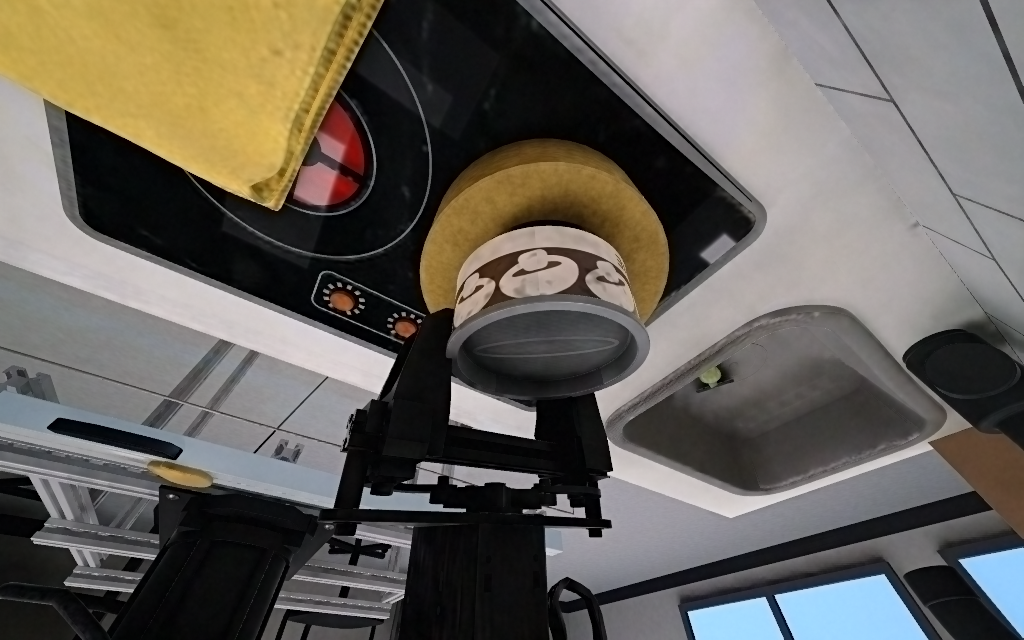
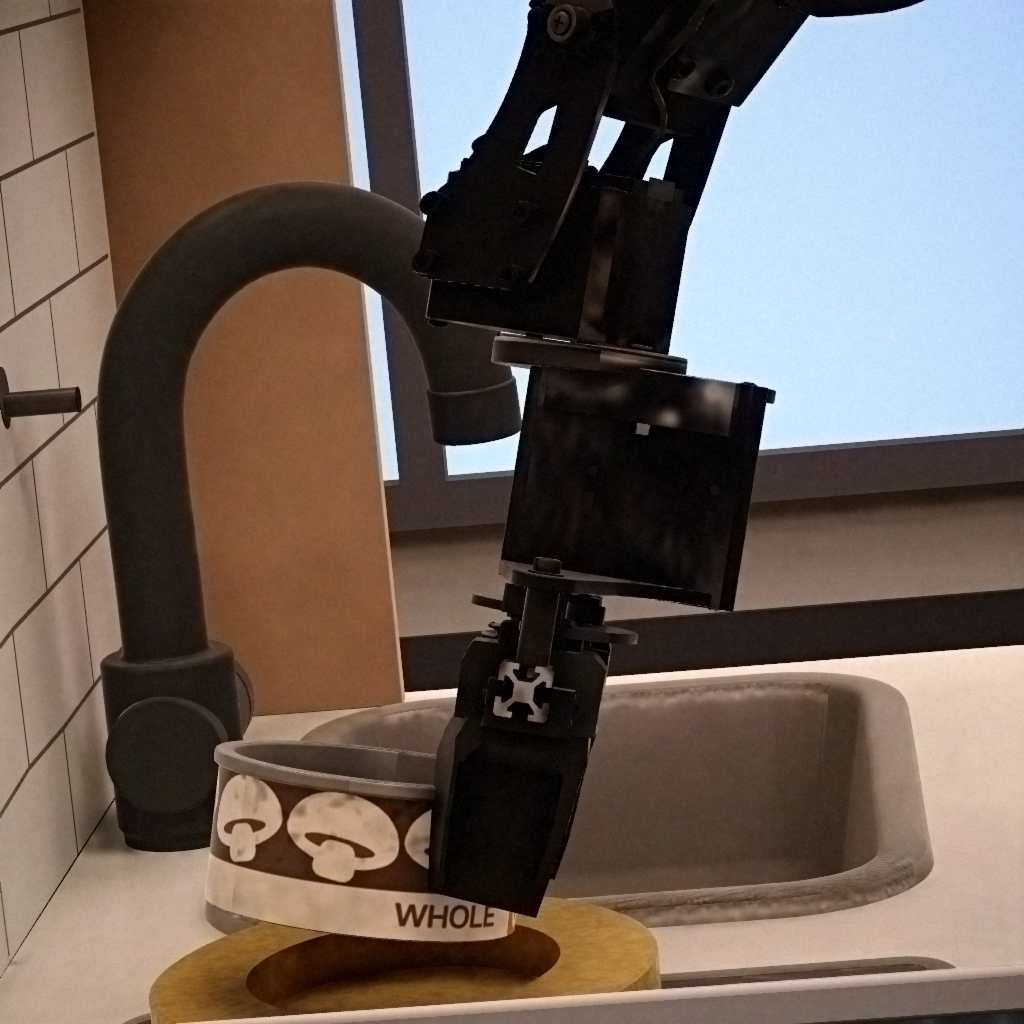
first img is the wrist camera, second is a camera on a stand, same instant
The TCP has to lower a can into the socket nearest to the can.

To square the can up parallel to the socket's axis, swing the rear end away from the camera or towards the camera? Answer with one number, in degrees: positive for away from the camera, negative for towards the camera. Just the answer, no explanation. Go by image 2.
-7

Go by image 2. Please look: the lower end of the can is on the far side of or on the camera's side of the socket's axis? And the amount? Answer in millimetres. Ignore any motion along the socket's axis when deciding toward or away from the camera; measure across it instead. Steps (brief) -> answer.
Image 2: leading end at [359, 913], socket at [403, 965]
Image 1: leading end at [540, 291], socket at [542, 290]
Let g be the gap along the axis, d the offset away from image 2's camera, and s the offset to the right in image 2
s ≈ -7.8 mm
In image 2 it looks 11.3 mm out along the axis: 0.96 g + 0.29 d = 11.3
In image 1 it looks -0.9 mm across the axis (right is positive): 0.81 d - 0.58 s = -0.9
Solving: g = 13.8 mm, d = -6.7 mm
So: 6.7 mm to the camera's side

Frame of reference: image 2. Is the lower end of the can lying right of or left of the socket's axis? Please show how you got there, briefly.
Leading end at [359, 913], socket at [403, 965]
Gap along the axis ≈ 13.8 mm
Pushed straight in, it lands at [366, 978]
Its miss has a component of 38.0 px left
Scale that way ≈ 4.88 px/mm
Offset = 38.0 / 4.88 = 7.8 mm
So: left
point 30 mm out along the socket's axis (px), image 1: [548, 339]
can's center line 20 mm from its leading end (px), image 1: [544, 335]
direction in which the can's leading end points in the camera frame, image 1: [-0.01, -0.82, 0.57]
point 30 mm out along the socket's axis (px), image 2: [388, 824]
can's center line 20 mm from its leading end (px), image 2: [370, 816]
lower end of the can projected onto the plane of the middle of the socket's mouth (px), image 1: [538, 271]
